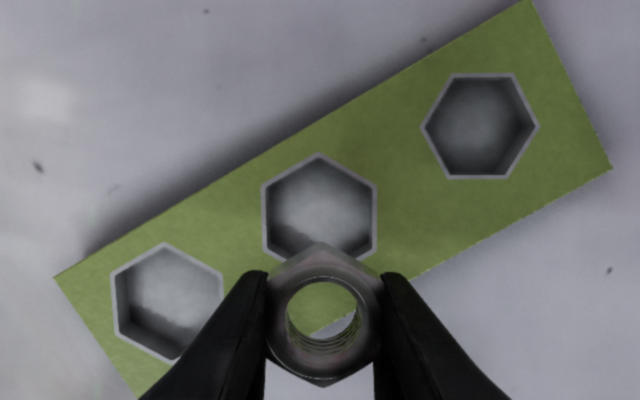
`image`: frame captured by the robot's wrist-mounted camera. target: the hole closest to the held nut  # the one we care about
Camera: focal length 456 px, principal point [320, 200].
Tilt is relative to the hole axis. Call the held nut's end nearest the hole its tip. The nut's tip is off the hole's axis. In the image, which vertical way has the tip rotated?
Down
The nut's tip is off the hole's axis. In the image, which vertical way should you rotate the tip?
Up
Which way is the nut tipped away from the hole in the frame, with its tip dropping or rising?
dropping
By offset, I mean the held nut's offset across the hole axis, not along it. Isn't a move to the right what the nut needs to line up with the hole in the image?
No
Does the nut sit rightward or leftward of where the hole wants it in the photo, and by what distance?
Rightward, 0.7 mm
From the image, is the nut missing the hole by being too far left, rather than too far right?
No
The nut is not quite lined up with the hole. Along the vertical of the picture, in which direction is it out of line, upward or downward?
Downward
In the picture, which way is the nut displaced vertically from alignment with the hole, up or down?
Down
